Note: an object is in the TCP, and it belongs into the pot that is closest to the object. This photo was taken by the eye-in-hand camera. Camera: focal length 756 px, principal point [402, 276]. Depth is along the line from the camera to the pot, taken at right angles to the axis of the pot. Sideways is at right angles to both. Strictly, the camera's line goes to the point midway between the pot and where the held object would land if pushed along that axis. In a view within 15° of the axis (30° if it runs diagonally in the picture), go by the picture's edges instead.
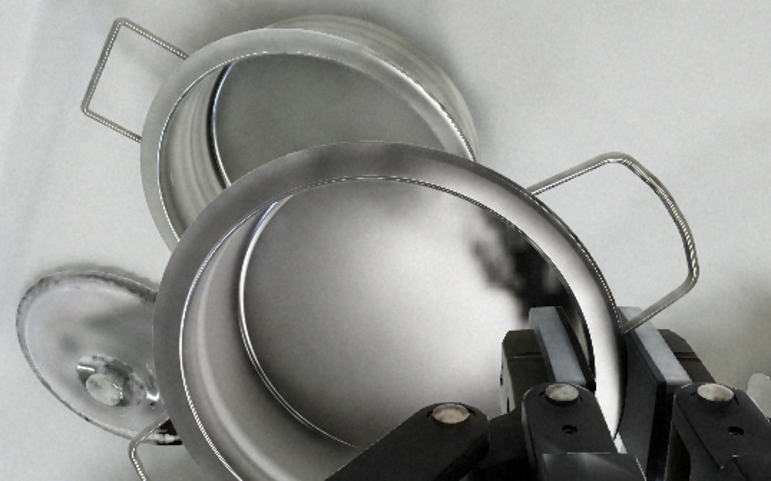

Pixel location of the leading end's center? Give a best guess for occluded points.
[400, 318]
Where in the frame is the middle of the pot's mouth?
[307, 210]
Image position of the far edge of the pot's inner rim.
[263, 316]
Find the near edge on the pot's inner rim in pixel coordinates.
[364, 73]
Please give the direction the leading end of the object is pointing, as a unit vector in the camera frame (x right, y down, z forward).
[0.14, -0.37, 0.92]
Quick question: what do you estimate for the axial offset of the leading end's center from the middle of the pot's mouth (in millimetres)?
30 mm
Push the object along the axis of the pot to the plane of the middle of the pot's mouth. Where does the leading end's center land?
[424, 251]
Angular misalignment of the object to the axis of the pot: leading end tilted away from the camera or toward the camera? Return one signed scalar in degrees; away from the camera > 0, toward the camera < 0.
14
